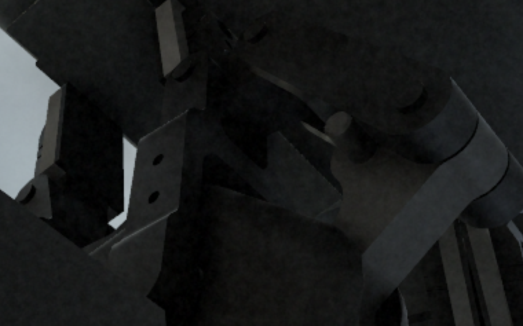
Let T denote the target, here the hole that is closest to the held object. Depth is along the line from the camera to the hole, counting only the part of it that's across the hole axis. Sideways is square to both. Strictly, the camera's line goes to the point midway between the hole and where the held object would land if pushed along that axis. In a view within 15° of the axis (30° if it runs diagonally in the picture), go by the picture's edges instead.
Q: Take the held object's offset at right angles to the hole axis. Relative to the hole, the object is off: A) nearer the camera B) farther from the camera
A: B

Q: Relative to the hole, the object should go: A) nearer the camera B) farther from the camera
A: A

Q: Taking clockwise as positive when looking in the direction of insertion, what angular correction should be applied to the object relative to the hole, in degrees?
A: 20.3°

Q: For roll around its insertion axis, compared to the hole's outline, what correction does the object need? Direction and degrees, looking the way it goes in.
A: Clockwise 20.3°

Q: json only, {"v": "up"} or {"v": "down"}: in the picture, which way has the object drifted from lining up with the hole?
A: {"v": "down"}

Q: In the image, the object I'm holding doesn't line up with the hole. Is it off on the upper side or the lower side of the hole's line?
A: lower

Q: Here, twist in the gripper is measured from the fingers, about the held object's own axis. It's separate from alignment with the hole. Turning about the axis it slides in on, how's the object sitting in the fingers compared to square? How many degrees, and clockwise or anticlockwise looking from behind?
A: 2.0 degrees anticlockwise
